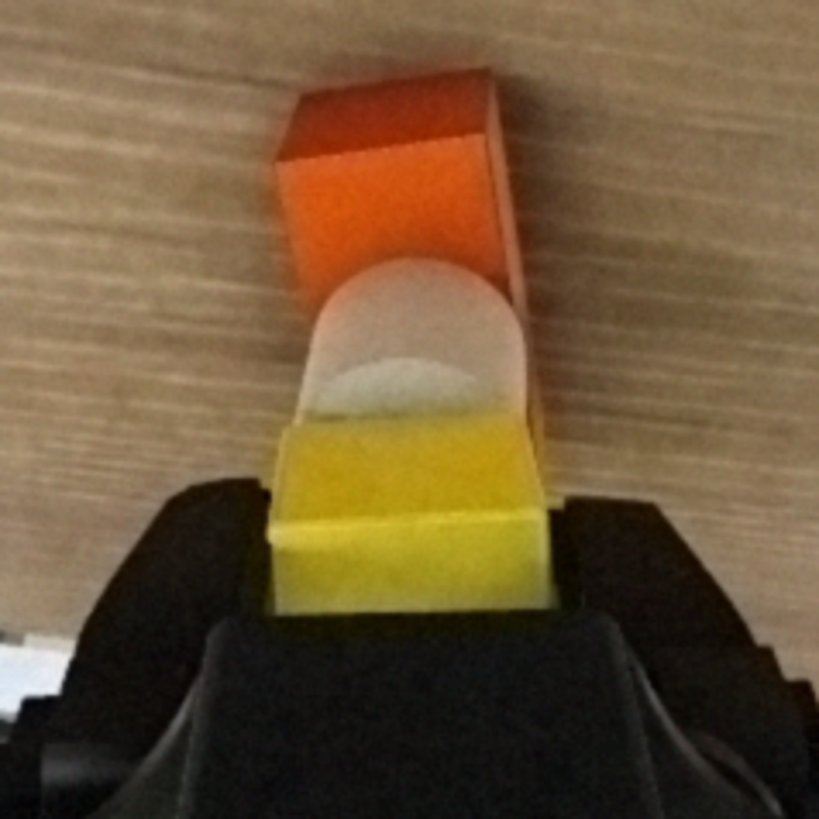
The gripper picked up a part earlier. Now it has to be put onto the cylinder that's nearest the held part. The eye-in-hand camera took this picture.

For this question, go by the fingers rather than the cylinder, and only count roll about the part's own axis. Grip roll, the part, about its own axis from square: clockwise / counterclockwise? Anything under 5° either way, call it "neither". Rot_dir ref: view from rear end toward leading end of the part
neither

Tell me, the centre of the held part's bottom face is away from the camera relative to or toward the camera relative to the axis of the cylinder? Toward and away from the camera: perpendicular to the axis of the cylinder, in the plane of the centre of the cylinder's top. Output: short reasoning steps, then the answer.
Leading end at [409, 526], cylinder at [406, 465]
Gap along the axis ≈ 4.1 mm
Pushed straight on, it lands at [411, 508]
Its miss has a component of 41.6 px away from the camera
Scale that way ≈ 6.72 px/mm
Offset = 41.6 / 6.72 = 6.2 mm
=> away

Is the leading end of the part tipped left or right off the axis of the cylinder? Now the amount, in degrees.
3° left

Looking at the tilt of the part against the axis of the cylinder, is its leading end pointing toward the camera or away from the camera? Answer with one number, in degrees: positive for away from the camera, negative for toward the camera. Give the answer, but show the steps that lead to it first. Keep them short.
Leading end at [409, 526]
20 mm back along its center line: [411, 601]
If it were straight, that would be at [399, 626]
The difference has a component of 23.8 px toward the camera
At about 7.15 px/mm, that's 23.8 / 7.15 = 3.3 mm
Its rear end leans asin(3.3 / 20) = 9° that way, so its leading end points away from the camera
=> 9
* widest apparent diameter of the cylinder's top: 240 px
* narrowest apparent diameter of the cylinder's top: 203 px
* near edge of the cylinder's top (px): [417, 359]
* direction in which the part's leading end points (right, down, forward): [-0.01, -0.35, 0.94]
